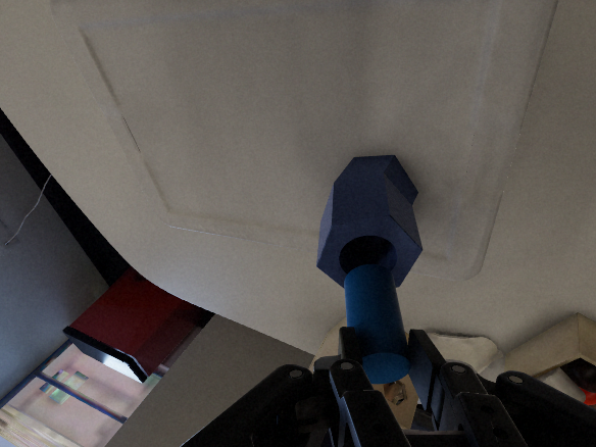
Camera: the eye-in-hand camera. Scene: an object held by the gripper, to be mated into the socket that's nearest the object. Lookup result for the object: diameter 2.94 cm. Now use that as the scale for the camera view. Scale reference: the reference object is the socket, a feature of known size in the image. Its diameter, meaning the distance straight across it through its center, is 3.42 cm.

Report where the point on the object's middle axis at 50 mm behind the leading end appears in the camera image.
[378, 353]
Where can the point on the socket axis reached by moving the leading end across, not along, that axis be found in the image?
[368, 268]
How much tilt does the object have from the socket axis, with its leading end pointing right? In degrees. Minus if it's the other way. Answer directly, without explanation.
-3
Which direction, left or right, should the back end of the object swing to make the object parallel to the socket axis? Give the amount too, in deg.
Left, 3°
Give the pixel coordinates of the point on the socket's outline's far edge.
[369, 280]
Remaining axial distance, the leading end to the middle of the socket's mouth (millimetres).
8.6 mm
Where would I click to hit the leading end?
[368, 281]
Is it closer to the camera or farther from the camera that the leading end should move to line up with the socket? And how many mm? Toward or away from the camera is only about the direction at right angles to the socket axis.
Closer, 10.3 mm
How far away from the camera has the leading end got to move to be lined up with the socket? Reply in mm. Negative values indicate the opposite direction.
-10.3
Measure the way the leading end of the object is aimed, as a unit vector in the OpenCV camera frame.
[-0.02, -0.73, 0.68]
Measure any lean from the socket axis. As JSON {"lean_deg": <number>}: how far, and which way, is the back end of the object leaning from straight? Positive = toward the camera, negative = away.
{"lean_deg": -2}
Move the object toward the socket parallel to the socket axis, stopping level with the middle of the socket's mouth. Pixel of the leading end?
[368, 272]
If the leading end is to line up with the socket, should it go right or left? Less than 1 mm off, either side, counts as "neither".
neither
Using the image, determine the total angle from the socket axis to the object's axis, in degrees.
4°
